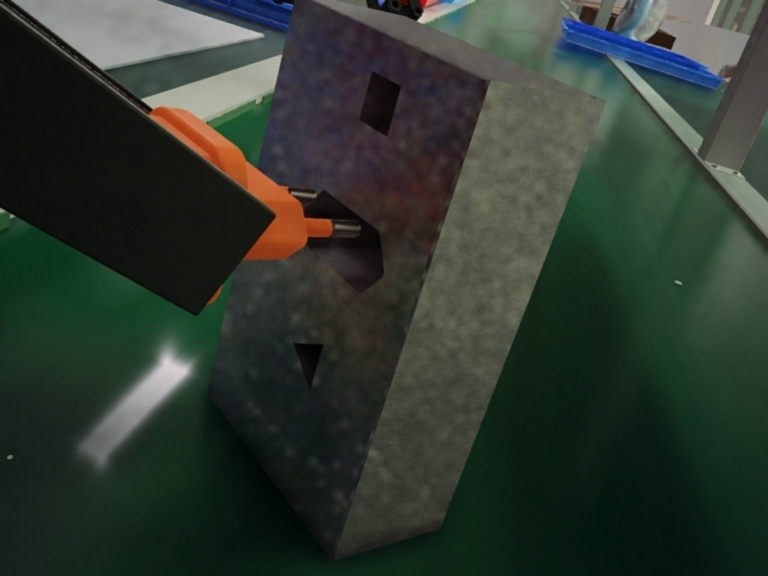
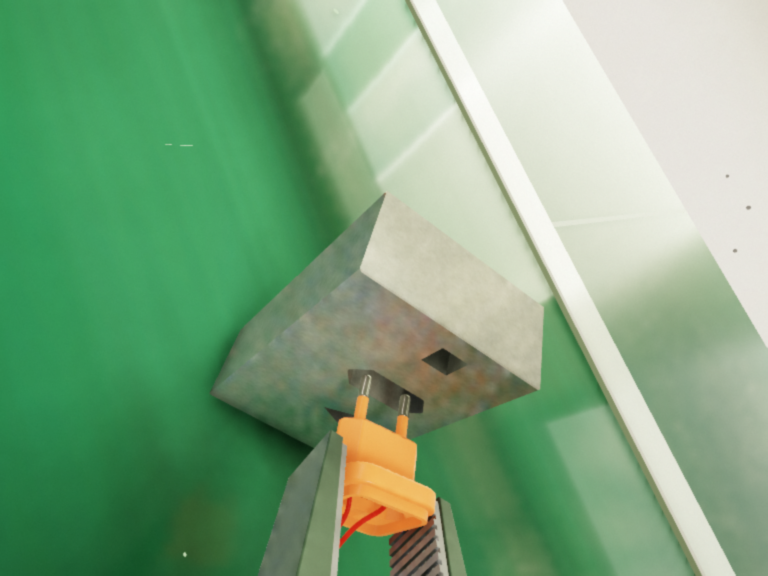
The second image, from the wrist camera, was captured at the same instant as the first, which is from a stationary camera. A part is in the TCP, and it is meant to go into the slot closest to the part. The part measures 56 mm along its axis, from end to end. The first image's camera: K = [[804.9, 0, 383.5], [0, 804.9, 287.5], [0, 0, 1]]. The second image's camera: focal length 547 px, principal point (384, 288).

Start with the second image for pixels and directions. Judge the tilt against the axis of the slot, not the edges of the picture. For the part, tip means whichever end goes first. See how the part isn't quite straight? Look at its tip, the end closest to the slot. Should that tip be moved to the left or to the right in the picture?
Right

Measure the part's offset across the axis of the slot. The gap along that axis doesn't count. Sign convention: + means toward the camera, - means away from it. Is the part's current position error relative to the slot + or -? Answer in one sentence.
The error is +.
